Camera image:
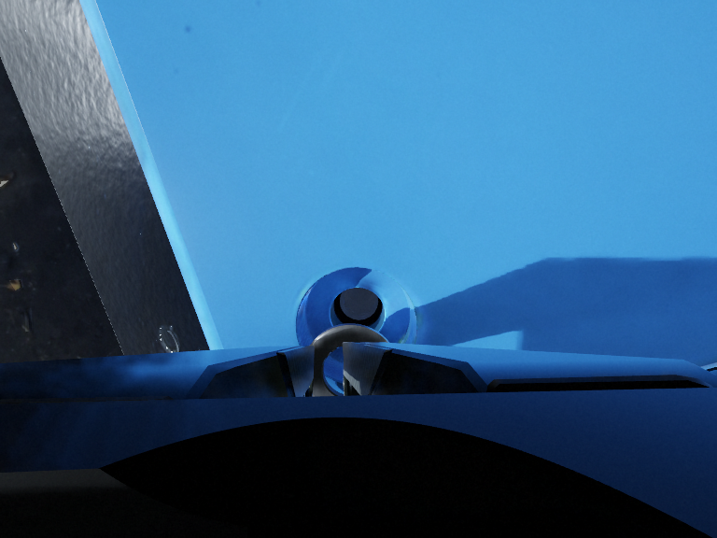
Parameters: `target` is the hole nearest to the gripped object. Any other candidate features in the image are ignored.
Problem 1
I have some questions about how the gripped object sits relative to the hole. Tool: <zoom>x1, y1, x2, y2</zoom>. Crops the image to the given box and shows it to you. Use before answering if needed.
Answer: <zoom>130, 188, 480, 538</zoom>
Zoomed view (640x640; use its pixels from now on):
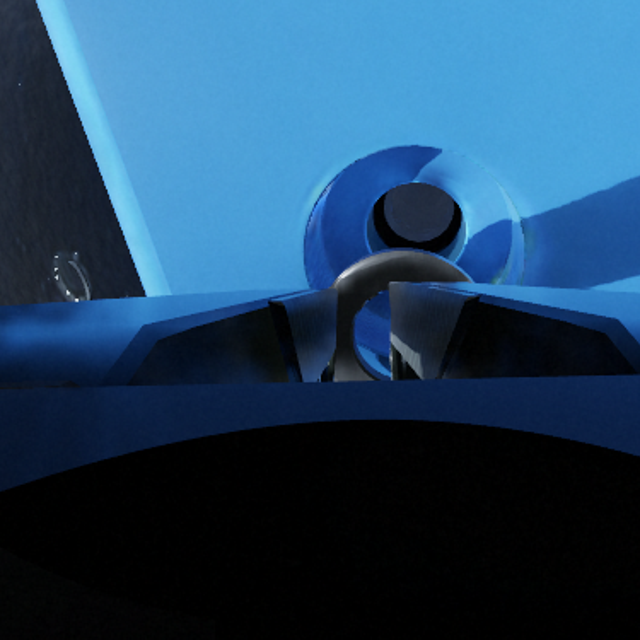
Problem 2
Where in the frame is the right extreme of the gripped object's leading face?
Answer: x=491, y=338
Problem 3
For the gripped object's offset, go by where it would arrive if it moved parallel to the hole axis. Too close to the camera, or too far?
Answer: Too far.
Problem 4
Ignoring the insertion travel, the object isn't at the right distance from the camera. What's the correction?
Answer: Bring it closer to the camera.
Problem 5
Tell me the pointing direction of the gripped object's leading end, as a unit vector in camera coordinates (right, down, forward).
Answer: [0.03, -0.13, 0.99]
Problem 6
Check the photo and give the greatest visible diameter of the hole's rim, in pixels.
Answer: 221 px
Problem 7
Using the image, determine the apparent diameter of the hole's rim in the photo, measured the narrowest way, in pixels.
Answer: 211 px
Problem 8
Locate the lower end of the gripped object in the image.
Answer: x=404, y=331
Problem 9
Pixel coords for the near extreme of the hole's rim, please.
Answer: x=423, y=145
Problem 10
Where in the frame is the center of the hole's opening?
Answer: x=414, y=255
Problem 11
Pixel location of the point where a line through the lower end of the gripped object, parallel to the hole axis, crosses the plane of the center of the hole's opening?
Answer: x=405, y=315
